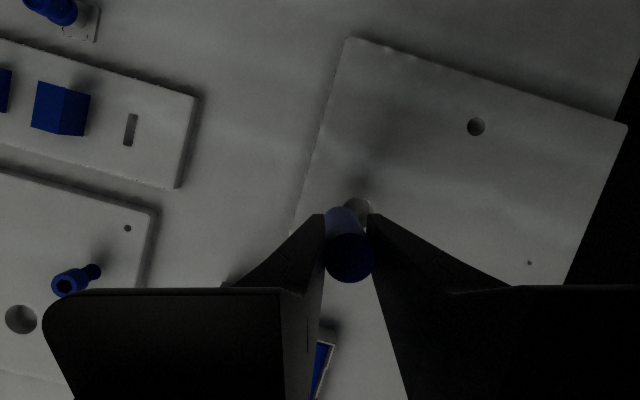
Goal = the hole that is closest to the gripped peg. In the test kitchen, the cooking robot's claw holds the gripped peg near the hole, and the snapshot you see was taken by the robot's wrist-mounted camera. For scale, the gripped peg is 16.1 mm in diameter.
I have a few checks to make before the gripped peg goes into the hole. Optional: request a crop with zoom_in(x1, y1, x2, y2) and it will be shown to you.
zoom_in(270, 160, 410, 300)
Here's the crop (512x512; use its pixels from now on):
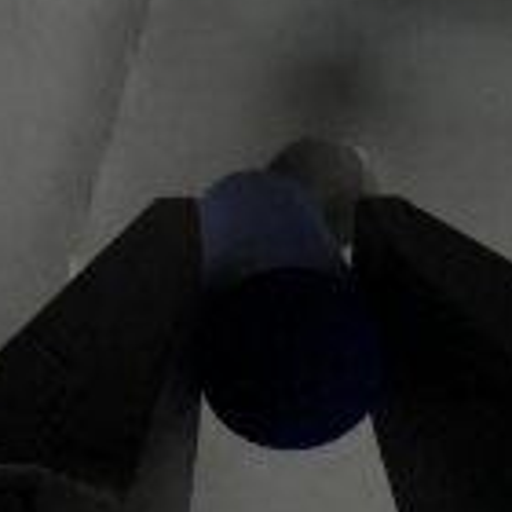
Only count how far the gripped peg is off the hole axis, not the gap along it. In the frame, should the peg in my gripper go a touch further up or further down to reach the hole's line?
up
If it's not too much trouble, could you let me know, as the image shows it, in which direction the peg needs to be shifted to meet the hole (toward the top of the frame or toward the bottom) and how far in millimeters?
Toward the top of the frame, 1.5 mm
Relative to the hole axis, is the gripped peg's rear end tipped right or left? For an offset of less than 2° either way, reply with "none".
none
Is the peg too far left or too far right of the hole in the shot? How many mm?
Left, 10.8 mm
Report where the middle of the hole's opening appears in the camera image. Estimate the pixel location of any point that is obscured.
x=321, y=194
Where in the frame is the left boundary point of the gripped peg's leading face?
x=190, y=231
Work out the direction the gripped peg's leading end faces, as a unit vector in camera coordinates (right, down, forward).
[0.00, -0.15, 0.99]
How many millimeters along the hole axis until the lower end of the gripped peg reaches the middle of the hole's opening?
Unclear from nearly end-on: probably 13 to 30 mm. A look from the side would help.
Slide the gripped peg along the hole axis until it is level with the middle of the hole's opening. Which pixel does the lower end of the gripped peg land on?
x=244, y=205
